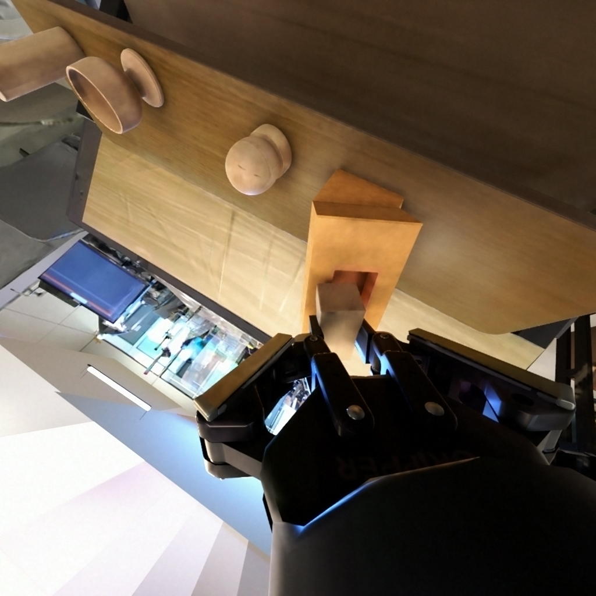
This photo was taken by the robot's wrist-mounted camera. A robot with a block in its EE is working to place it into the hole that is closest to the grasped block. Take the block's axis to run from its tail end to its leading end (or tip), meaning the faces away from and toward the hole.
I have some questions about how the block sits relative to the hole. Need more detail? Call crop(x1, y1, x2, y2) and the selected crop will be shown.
crop(250, 210, 390, 350)
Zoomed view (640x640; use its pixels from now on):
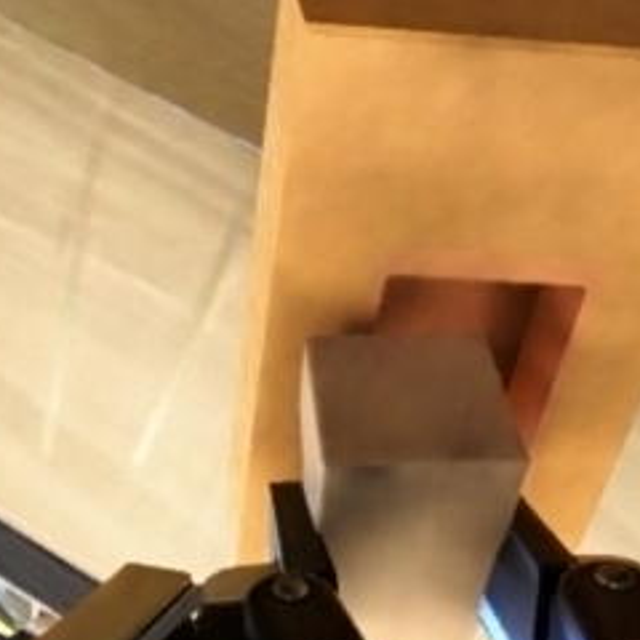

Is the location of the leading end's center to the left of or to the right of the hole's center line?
left

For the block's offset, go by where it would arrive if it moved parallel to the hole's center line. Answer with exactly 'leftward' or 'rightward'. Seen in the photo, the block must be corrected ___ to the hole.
rightward

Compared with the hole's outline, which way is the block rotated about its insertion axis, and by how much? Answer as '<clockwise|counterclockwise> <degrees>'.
counterclockwise 5

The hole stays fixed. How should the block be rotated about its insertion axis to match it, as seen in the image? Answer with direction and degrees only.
clockwise 5 degrees

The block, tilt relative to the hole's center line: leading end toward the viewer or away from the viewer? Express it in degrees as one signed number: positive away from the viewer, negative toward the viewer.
-6

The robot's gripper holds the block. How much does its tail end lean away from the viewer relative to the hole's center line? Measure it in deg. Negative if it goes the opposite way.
6

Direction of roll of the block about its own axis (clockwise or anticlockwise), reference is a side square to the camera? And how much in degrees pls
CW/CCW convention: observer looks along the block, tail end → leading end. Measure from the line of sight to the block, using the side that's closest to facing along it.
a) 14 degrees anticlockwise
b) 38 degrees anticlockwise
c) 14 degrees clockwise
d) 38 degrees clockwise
c

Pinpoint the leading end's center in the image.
(373, 462)

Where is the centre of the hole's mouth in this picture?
(443, 434)

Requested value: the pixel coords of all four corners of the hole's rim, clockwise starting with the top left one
(386, 273), (589, 286), (489, 561), (326, 554)

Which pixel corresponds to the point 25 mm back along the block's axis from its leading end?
(396, 573)

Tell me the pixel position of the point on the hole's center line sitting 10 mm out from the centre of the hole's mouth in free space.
(455, 470)

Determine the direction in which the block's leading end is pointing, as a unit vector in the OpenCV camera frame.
[-0.03, -0.68, 0.73]

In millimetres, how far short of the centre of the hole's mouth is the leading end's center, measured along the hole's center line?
5.3 mm

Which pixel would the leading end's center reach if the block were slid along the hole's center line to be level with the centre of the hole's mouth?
(369, 444)

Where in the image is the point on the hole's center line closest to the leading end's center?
(449, 453)
